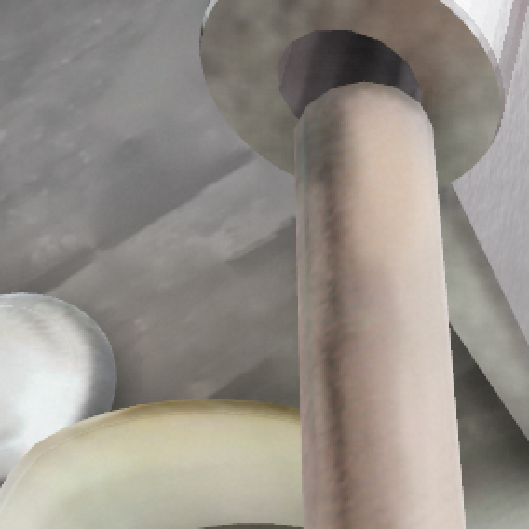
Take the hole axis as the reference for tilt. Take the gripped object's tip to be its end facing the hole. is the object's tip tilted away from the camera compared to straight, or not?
yes

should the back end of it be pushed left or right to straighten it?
left

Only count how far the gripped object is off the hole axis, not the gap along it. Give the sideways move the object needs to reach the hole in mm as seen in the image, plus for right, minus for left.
-2 mm

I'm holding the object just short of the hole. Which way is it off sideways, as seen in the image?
Right.

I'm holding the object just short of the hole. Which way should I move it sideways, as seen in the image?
Left.
